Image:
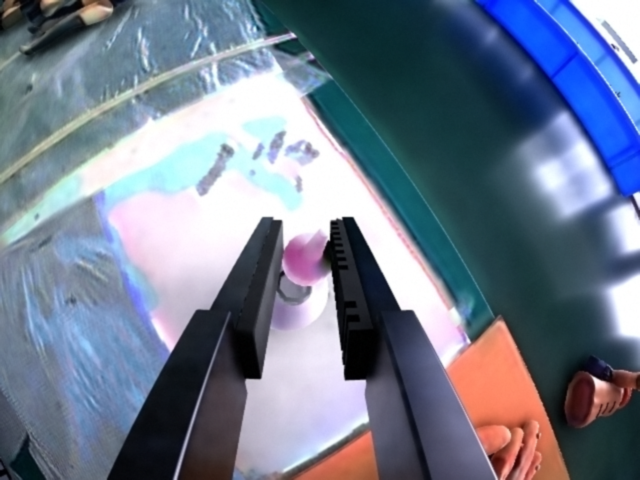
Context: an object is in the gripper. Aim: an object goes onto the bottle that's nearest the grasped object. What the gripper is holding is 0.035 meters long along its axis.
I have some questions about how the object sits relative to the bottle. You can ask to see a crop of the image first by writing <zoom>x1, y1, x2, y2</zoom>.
<zoom>250, 210, 370, 330</zoom>
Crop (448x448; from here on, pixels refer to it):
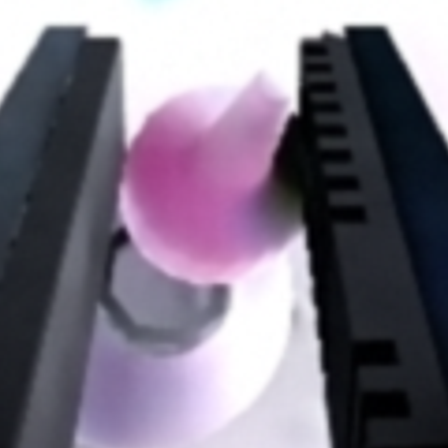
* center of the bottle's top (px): x=162, y=277
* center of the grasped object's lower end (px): x=208, y=196
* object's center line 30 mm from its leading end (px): x=259, y=100
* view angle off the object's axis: 13.8 deg
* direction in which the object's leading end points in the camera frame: [-0.16, 0.28, 0.95]
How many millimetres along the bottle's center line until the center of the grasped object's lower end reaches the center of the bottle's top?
Unclear from nearly end-on: roughly 0 to 9 mm. A side view would settle it.
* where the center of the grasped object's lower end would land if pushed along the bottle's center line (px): x=206, y=200
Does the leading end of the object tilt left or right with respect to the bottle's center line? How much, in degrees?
right, 0.4 deg
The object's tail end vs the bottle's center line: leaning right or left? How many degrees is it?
left, 0.4 deg
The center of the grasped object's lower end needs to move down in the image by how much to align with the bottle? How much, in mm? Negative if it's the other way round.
7.4
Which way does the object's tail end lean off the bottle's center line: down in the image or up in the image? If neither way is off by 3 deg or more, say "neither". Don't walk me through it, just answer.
neither
